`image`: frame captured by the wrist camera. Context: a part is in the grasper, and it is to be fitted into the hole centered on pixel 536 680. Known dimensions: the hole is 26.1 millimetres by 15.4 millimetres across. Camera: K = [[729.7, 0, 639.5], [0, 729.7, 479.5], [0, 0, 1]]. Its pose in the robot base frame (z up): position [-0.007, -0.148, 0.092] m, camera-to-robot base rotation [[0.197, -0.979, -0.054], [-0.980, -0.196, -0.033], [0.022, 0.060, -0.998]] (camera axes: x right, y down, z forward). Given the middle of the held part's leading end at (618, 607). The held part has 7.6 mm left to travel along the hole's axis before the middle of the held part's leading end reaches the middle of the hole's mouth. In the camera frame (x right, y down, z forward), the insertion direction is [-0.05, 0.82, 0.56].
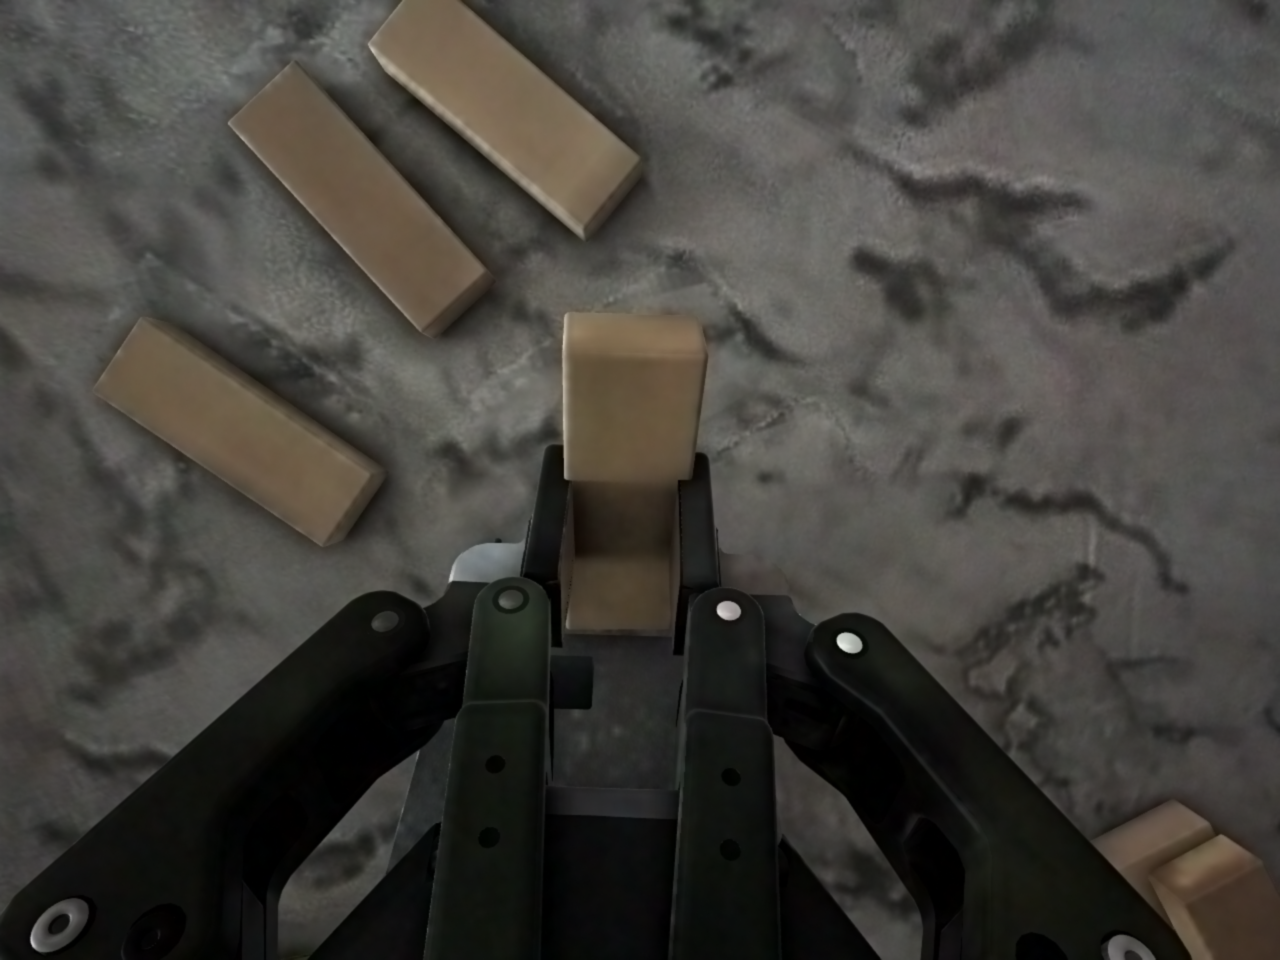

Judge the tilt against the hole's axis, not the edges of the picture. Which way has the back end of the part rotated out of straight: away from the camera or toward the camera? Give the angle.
Toward the camera, 6°
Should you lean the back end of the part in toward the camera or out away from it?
away
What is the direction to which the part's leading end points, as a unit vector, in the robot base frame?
[-0.79, -0.12, -0.60]
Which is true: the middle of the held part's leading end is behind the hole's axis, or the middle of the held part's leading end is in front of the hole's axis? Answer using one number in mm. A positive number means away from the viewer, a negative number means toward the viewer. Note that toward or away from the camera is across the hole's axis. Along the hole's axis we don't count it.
16
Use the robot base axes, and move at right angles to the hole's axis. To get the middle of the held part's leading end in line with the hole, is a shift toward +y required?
yes
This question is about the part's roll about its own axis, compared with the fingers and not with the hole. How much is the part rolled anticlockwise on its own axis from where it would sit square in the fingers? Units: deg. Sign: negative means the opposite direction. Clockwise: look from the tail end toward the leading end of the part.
4
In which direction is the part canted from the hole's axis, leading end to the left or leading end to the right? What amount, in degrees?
0°
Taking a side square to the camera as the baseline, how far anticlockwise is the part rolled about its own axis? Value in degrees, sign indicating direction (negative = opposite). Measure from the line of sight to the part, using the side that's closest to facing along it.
4
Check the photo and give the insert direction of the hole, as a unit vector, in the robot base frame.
[-0.85, -0.13, -0.52]
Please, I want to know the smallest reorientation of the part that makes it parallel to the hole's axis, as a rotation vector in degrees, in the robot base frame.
[-1, 6, 0]
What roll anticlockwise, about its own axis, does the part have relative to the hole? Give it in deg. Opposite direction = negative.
3
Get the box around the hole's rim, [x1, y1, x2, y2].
[473, 653, 594, 709]
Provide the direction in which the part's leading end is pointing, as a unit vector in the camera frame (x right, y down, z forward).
[-0.06, 0.76, 0.65]
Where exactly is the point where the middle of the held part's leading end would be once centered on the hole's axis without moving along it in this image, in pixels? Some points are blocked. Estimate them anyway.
(535, 657)
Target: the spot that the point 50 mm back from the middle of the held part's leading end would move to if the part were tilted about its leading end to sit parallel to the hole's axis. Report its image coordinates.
(627, 430)
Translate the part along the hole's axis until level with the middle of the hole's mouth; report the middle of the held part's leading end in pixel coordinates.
(617, 629)
